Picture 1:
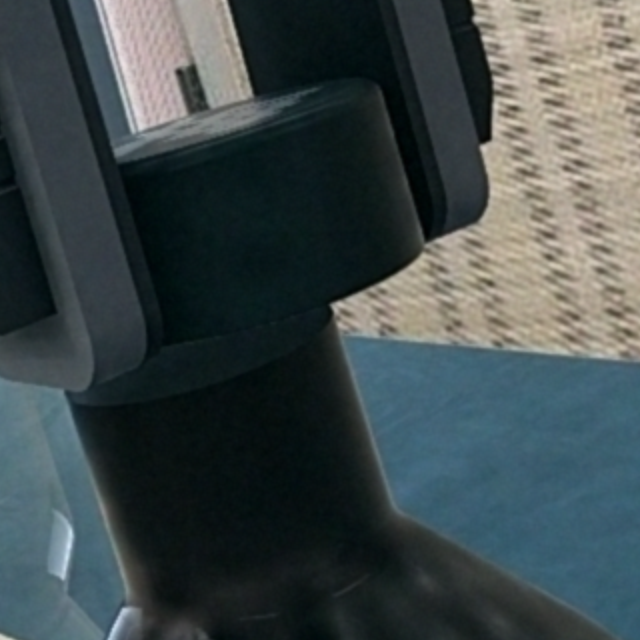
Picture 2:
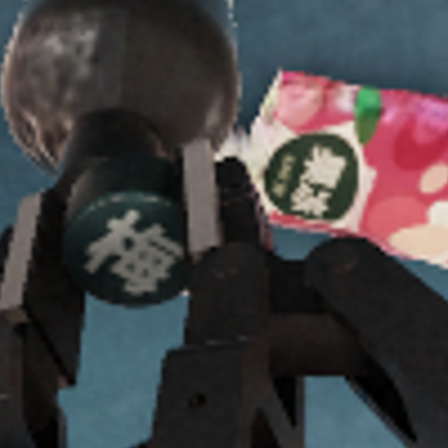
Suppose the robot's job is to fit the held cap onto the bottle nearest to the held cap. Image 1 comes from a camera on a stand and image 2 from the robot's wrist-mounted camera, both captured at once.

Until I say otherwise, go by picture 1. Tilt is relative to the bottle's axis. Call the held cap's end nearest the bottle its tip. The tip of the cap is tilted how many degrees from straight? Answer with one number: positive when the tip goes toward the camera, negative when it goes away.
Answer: +2°

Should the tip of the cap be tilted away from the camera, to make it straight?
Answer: Yes

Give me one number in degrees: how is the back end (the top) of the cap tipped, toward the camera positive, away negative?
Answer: -2°

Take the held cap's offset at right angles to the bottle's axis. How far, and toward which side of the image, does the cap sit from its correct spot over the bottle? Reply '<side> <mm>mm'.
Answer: right 6.3mm

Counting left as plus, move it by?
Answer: 6.3 mm

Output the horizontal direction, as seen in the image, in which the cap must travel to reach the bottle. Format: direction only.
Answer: left
